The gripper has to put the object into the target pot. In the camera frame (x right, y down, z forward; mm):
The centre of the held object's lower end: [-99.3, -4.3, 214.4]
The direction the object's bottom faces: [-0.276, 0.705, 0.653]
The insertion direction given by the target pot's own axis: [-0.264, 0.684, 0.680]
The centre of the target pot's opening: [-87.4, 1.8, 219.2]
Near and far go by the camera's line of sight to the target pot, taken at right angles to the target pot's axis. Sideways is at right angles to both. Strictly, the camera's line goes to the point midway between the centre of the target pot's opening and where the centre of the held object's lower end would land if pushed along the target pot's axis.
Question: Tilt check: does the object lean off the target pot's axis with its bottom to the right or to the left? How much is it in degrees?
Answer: Left, 1 degree
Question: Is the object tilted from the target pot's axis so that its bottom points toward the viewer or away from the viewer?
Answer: Toward
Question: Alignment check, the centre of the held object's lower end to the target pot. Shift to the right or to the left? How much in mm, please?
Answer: Right, 12.6 mm
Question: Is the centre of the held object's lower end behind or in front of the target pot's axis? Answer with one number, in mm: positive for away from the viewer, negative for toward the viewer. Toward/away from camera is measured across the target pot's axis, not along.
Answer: +5.0
